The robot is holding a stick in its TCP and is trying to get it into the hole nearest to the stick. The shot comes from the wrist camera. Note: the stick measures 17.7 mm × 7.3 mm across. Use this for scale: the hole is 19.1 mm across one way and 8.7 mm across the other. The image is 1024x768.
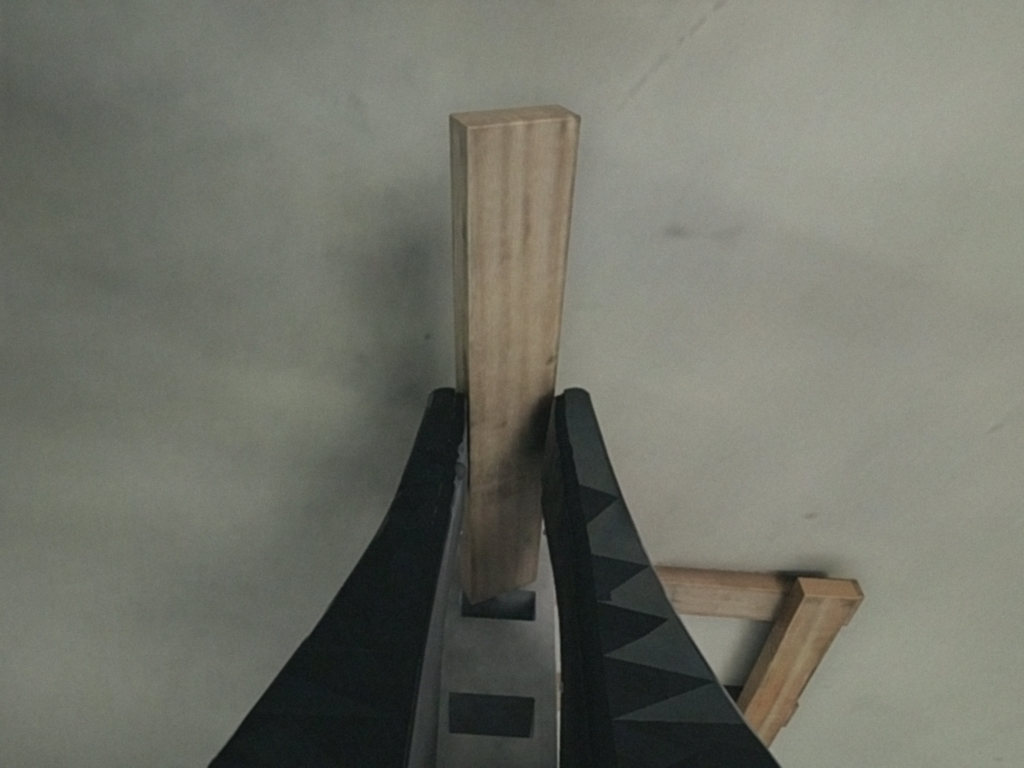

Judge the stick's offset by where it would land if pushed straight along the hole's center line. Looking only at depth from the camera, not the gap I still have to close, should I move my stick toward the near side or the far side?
Toward the near side.

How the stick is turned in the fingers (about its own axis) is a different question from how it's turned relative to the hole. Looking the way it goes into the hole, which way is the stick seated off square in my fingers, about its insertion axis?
Counterclockwise

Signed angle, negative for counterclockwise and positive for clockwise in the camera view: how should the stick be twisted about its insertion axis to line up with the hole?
27°

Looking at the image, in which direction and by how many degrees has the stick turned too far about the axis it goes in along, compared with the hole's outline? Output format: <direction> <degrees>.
counterclockwise 27

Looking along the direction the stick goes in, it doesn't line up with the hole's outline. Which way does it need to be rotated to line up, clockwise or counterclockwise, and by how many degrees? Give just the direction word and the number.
clockwise 27
